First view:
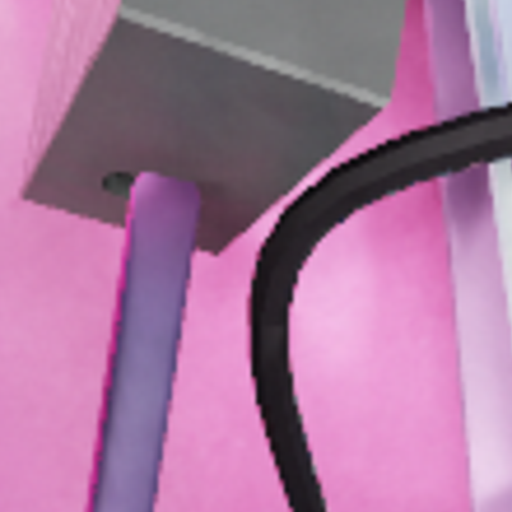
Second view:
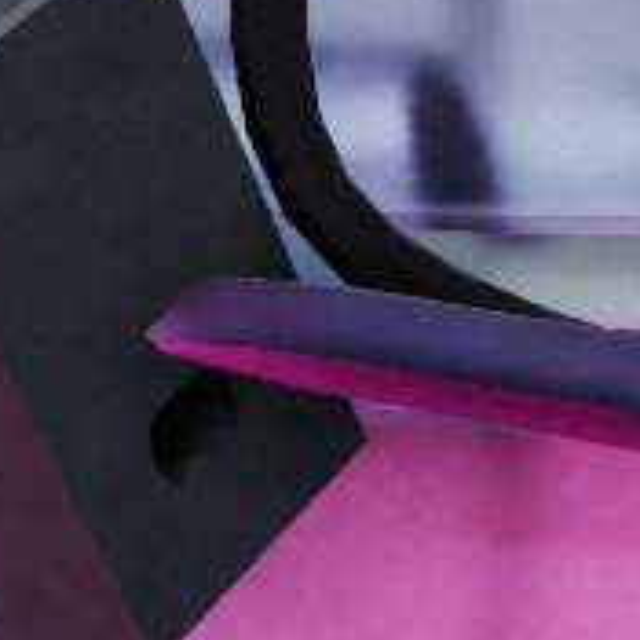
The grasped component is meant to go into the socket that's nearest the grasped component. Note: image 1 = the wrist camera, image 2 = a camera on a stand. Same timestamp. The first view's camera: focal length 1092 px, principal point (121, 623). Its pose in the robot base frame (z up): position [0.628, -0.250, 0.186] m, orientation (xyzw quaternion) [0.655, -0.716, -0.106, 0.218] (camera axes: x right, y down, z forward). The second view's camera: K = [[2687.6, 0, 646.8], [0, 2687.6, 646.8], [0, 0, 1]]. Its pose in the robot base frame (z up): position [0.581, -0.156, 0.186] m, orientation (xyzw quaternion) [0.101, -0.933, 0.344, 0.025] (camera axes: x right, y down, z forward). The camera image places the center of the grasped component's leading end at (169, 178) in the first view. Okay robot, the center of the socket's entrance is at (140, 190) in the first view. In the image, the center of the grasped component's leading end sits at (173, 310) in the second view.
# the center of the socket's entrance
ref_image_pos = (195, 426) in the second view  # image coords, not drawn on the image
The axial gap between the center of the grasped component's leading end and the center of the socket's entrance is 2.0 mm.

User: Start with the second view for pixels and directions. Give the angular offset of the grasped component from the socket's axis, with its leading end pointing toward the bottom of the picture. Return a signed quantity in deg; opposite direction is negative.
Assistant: -6
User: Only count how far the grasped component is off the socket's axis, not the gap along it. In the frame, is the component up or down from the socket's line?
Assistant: It's up from the line in the frame.
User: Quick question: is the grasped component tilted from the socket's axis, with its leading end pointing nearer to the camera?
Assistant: Yes
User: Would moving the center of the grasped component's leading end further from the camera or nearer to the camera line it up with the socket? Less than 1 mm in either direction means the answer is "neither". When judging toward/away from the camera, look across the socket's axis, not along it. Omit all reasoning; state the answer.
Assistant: Further
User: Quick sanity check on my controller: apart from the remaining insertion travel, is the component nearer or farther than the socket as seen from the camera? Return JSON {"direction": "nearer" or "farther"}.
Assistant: {"direction": "nearer"}
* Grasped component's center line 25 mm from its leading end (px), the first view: (132, 425)
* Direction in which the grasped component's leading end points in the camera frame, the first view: [0.15, -0.98, -0.14]
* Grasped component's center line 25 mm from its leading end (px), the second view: (528, 373)
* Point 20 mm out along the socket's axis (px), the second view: (440, 442)
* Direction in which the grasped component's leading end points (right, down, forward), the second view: [-0.90, -0.19, 0.39]
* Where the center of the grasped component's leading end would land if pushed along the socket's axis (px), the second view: (149, 310)
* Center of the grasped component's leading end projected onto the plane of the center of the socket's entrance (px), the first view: (172, 159)
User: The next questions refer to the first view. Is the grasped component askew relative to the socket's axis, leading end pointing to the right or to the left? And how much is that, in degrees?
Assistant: Left, 1°
